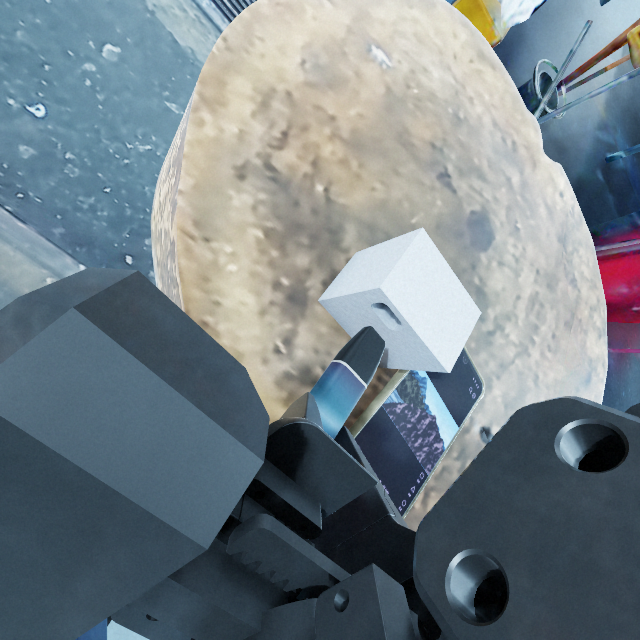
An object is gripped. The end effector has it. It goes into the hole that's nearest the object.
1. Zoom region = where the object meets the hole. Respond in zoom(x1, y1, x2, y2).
zoom(260, 270, 460, 470)
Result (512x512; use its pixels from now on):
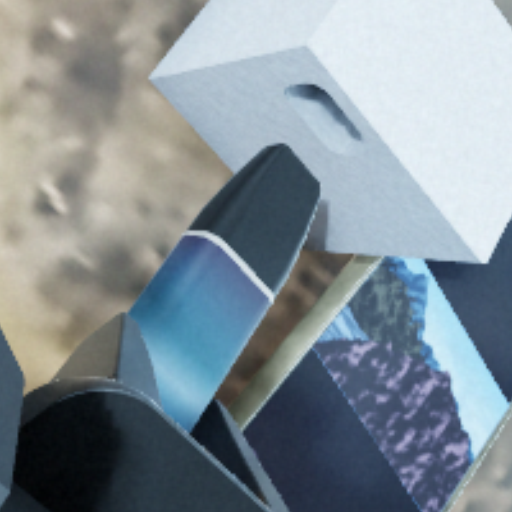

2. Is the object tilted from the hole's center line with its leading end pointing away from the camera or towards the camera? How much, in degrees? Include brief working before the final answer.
If it were straight, the object would be seen about 63° from end-on
It's seen about 62° from end-on
Its tail end leans 63 - 62 = 1° towards the camera, so its leading end points away from the camera
So: 1° away

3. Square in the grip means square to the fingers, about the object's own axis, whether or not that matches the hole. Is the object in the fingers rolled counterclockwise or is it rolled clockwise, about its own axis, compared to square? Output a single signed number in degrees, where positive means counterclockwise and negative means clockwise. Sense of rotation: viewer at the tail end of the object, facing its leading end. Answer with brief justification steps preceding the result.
Across its leading end, its midline runs from (275, 139) to (318, 190)
Square in the fingers, that would run from (275, 139) to (319, 190)
So it's rolled about 1° clockwise
So: -1

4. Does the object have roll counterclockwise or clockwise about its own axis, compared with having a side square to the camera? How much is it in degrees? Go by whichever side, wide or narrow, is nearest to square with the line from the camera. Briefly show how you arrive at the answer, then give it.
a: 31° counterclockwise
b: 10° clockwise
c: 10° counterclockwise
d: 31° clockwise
Across its leading end, its midline runs from (275, 139) to (318, 190)
Square to the camera, that would run from (266, 144) to (328, 186)
So it's rolled about 31° clockwise
So: d

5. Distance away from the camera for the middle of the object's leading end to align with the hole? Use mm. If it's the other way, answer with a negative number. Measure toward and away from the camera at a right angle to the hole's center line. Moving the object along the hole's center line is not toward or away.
+2.4

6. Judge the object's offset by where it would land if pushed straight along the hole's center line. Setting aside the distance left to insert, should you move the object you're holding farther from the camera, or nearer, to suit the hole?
Farther

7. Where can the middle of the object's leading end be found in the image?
(297, 165)

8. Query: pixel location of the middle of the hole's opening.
(326, 120)

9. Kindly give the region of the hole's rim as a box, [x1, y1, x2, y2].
[284, 83, 369, 155]

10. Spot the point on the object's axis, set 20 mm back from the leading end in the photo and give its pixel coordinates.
(247, 239)

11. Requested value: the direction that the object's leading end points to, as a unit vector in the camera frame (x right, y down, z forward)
[0.56, -0.71, 0.42]

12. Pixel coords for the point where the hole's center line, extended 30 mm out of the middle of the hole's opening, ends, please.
(254, 227)

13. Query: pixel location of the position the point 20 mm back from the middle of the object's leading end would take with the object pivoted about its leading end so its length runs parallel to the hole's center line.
(246, 240)

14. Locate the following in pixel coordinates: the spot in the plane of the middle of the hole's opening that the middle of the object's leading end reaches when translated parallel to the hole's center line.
(330, 116)
